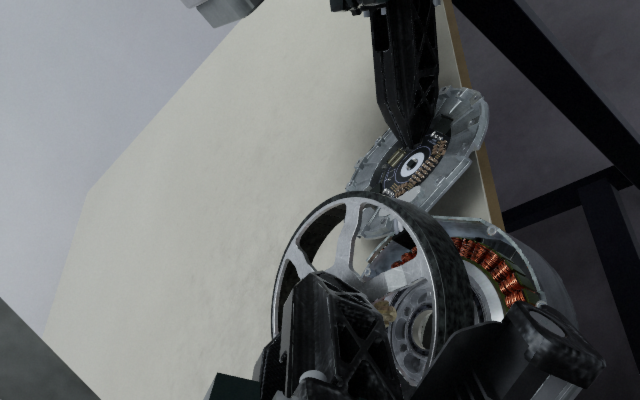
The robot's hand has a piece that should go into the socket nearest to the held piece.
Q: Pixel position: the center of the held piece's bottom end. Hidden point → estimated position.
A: (390, 314)

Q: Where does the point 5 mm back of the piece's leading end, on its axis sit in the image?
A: (381, 313)

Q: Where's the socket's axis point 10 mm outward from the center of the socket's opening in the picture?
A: (411, 323)

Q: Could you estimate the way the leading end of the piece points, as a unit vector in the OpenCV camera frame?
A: [0.76, 0.18, 0.63]

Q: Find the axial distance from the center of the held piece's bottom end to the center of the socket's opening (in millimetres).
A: 15.6 mm

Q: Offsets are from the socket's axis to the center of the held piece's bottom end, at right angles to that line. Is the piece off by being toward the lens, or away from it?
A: Away from the lens, 6.0 mm.

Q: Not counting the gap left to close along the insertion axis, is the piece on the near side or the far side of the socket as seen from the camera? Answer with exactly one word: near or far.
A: far

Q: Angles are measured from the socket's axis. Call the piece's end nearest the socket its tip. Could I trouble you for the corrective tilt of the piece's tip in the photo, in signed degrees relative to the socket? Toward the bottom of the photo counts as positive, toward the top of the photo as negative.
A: +11°

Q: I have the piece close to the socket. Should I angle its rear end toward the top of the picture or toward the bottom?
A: Top

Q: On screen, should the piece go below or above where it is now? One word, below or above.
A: below

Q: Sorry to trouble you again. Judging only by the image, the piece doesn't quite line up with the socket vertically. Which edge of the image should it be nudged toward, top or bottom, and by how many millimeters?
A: Bottom, 1.0 mm

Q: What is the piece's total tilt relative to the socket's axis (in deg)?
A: 11 degrees
